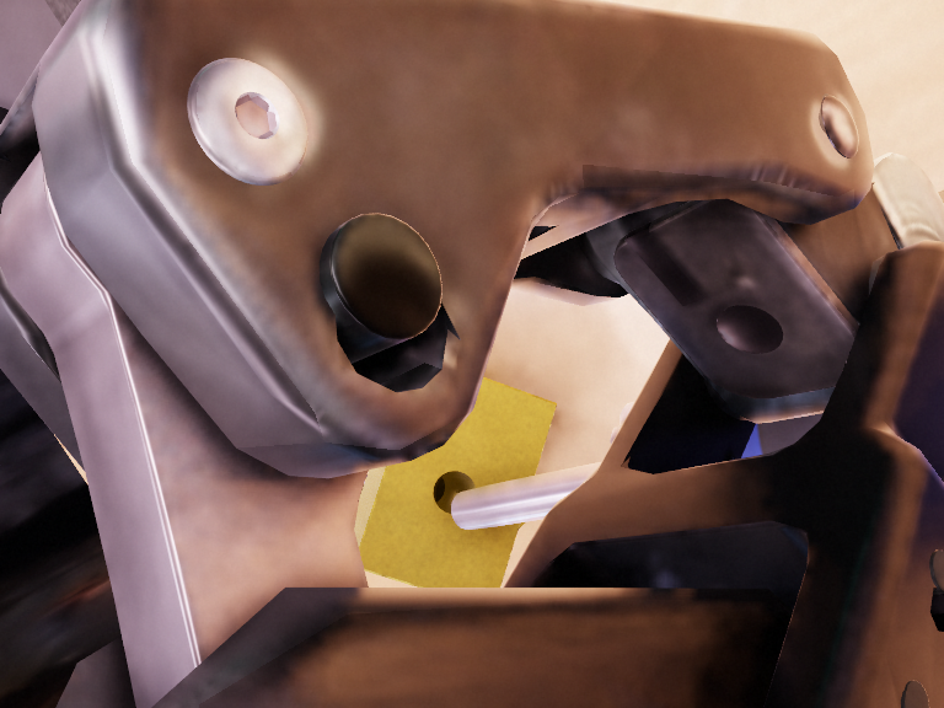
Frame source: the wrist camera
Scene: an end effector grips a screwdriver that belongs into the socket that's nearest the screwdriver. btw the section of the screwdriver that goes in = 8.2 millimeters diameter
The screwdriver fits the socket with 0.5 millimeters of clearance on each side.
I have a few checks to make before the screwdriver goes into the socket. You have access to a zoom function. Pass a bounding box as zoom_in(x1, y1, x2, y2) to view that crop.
zoom_in(420, 400, 590, 570)
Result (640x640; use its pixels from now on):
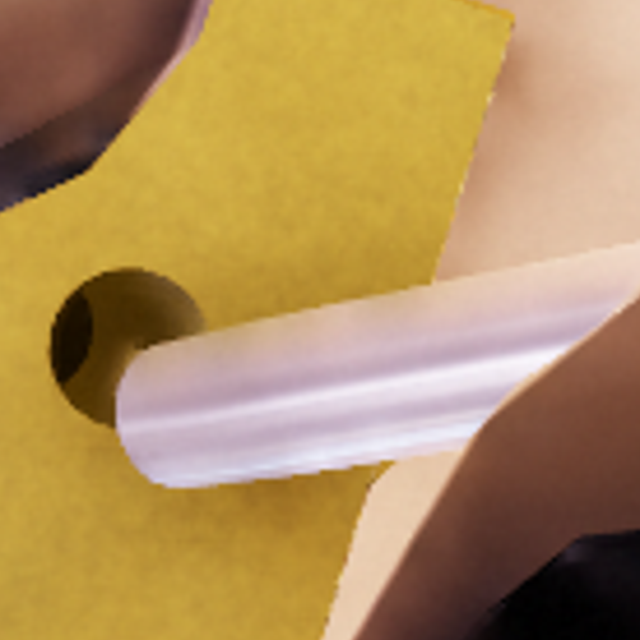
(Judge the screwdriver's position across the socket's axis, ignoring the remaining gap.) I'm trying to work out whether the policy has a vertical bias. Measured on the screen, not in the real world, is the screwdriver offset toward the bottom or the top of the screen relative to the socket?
Bottom
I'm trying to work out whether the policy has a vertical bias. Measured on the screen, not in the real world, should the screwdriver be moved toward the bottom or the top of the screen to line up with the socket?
Top
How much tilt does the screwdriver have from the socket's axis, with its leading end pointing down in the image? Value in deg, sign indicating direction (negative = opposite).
9
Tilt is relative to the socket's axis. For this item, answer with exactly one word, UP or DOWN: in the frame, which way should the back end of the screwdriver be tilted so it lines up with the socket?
DOWN
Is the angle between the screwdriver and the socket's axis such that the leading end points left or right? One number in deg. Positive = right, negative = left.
-25
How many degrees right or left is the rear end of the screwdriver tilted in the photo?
25° right.
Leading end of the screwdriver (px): (173, 415)
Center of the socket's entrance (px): (130, 348)
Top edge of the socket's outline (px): (130, 265)
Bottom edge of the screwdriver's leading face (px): (180, 490)
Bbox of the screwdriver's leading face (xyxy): [114, 342, 231, 488]
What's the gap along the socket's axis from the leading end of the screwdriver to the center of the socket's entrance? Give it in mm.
Hard to tell from nearly end-on: about 0 to 14 mm. A side view would settle it.
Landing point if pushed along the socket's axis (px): (129, 403)
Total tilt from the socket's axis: 27°
